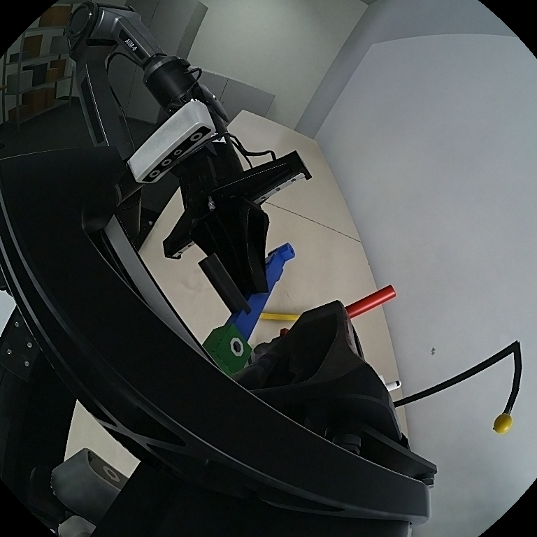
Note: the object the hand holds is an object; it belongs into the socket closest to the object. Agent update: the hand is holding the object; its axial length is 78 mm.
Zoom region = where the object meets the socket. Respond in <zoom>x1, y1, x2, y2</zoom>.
<zoom>180, 300, 280, 400</zoom>
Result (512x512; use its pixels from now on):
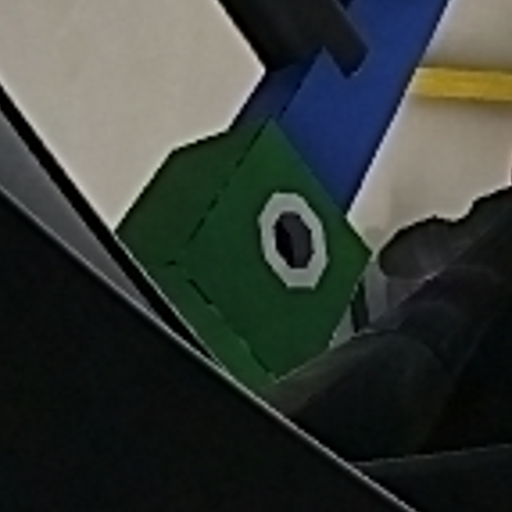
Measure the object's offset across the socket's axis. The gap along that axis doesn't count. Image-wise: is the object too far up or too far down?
Too far down
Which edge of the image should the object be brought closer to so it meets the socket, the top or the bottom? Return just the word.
top
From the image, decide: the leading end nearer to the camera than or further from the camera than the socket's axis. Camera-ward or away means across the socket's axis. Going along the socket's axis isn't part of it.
nearer
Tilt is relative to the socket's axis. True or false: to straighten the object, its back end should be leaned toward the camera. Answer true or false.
true
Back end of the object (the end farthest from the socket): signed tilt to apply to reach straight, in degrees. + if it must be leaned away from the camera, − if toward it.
-8°
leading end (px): (383, 264)
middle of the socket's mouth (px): (293, 240)
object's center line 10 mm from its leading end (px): (465, 234)
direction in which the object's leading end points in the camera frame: [-0.86, 0.44, 0.26]
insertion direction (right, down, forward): [-0.83, 0.38, 0.41]
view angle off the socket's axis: 52 deg
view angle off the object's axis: 63 deg
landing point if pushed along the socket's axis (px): (296, 286)
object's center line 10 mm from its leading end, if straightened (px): (462, 244)
